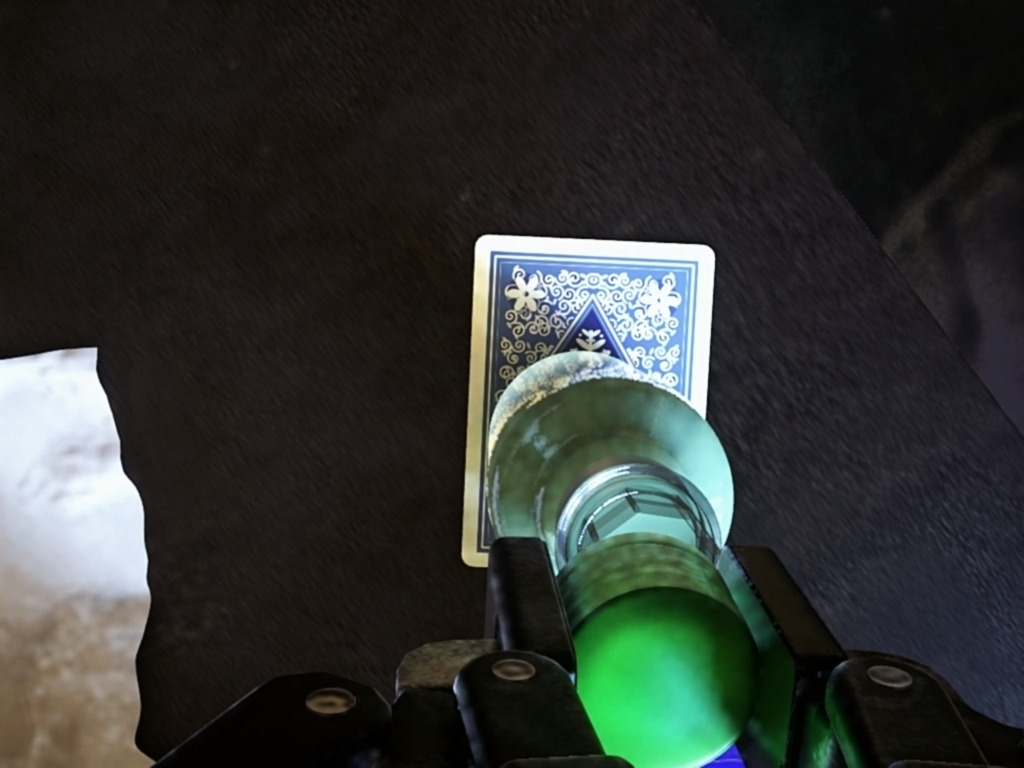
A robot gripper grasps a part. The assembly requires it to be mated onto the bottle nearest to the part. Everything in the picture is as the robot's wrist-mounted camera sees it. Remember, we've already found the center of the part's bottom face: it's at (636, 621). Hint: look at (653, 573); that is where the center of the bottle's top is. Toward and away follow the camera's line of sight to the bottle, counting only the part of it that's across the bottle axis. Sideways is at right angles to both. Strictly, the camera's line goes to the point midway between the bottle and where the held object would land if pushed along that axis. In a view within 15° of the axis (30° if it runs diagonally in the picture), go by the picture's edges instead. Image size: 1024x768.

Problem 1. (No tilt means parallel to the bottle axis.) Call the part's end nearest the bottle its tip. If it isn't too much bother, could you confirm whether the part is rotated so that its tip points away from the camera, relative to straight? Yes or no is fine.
No
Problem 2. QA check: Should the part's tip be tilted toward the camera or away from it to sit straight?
The tip should be tilted 10.1° away from the camera.
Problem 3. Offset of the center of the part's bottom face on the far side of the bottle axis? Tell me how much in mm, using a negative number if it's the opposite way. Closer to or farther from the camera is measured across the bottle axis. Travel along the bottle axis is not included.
+3
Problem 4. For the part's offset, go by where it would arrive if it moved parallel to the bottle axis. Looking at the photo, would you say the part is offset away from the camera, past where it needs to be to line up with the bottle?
Yes
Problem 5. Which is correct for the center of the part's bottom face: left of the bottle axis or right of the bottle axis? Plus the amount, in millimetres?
5 mm left
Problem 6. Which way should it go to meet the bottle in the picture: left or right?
Right
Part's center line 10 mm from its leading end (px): (648, 655)
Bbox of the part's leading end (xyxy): [540, 530, 731, 708]
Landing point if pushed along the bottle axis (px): (629, 605)
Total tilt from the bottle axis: 10.4 degrees
